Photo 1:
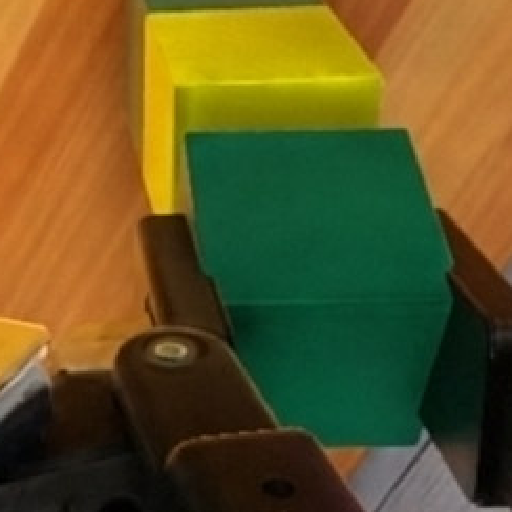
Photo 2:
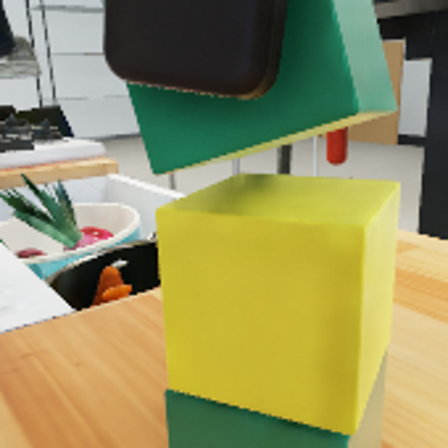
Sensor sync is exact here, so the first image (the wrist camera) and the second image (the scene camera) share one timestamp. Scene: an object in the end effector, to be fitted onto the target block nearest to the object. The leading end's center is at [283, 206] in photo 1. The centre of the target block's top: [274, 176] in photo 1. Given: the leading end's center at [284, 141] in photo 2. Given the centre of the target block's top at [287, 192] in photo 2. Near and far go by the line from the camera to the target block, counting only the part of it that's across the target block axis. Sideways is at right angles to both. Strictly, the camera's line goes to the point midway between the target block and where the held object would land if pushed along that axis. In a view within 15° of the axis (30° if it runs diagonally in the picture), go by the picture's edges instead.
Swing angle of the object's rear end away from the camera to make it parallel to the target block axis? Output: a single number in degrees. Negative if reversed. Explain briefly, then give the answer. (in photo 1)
Leading end at [283, 206]
20 mm back along its center line: [307, 321]
If it were straight, that would be at [321, 284]
The difference has a component of 31.7 px away from the camera
At about 6.65 px/mm, that's 31.7 / 6.65 = 4.8 mm
Its rear end leans asin(4.8 / 20) = 14° that way, so its leading end points towards the camera
Answer: -14
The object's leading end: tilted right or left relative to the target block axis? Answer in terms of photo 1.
Right
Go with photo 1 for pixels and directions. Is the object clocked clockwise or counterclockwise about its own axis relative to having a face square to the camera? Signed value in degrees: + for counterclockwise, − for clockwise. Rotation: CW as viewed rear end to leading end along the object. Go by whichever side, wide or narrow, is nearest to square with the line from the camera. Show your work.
Across its leading end, its midline runs from [176, 208] to [389, 204]
Square to the camera, that would run from [178, 226] to [390, 185]
So it's rolled about 15° clockwise
Answer: -15
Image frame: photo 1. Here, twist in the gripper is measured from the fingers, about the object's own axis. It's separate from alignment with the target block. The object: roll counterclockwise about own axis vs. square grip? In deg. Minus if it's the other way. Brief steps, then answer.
Across its leading end, its midline runs from [176, 208] to [389, 204]
Square in the fingers, that would run from [176, 207] to [389, 204]
So it's rolled about 0°
Answer: 0
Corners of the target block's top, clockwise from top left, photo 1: [174, 85], [386, 76], [367, 260], [169, 270]
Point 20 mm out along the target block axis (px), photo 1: [310, 248]
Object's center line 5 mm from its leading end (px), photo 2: [275, 108]
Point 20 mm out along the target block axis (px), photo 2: [287, 52]
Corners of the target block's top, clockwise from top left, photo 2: [151, 207], [239, 171], [402, 180], [366, 227]
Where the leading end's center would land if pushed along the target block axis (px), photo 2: [284, 191]
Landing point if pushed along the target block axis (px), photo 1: [270, 180]
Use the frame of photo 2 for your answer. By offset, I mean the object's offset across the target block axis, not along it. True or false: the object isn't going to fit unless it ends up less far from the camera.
True
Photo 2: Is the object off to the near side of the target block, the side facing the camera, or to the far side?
far
